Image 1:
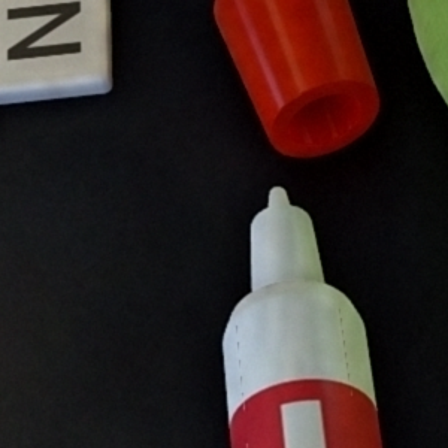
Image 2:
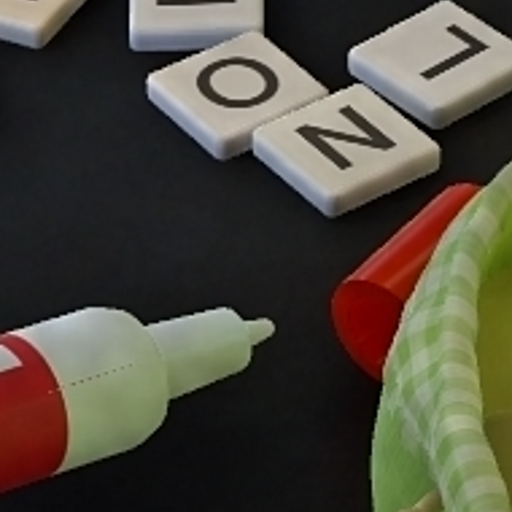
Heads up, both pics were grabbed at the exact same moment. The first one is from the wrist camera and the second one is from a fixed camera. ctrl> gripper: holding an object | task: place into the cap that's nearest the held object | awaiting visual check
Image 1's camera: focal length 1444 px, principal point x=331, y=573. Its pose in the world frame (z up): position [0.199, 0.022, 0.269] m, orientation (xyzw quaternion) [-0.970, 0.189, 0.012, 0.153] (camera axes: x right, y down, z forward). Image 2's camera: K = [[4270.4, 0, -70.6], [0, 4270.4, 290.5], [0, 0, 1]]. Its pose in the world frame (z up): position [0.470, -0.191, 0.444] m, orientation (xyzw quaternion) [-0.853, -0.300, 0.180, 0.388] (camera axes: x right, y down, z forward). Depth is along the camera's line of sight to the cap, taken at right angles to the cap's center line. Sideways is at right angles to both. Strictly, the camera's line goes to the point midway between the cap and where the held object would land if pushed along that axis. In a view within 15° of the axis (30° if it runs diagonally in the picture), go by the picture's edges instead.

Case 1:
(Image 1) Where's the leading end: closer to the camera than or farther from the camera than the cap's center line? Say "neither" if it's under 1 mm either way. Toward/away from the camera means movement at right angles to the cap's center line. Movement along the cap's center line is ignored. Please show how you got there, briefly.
Image 1: leading end at x=277, y=191, cap at x=325, y=120
Image 2: leading end at x=270, y=326, cap at x=381, y=334
Let g be the gap along the axis, d the offset away from image 1's camera, and s the offset to the right in image 1
s ≈ -9.4 mm
In image 1 it looks 5.9 mm out along the axis: 0.83 g + 0.56 d + 0.02 s = 5.9
In image 2 it looks -9.4 mm across the axis (down is positive): 0.68 d + 0.73 s = -9.4
Solving: g = 9.9 mm, d = -3.7 mm
Final answer: closer

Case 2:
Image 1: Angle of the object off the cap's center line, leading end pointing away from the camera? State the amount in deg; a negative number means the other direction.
13

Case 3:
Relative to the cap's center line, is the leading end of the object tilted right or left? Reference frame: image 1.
right

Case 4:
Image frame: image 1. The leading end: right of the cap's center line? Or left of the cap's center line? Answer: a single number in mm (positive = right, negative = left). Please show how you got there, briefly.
Leading end at x=277, y=191, cap at x=325, y=120
Gap along the axis ≈ 9.7 mm
Pushed straight in, it lands at x=255, y=132
Its miss has a component of 68.8 px left
Scale that way ≈ 7.34 px/mm
Offset = 68.8 / 7.34 = 9.4 mm
Final answer: -9.4
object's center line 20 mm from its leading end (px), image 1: x=290, y=307
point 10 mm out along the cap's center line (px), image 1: x=348, y=180
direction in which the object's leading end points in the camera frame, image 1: [-0.10, -0.87, 0.49]
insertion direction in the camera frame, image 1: [-0.31, -0.90, 0.30]
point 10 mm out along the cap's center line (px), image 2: x=329, y=375
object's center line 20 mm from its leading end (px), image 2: x=143, y=367
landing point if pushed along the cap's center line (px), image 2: x=320, y=287

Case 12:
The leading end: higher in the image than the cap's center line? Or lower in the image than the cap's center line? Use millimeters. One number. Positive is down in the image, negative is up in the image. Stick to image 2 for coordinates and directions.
-9.3

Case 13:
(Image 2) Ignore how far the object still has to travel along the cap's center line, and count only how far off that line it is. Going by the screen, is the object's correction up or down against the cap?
The correction is down on the screen.
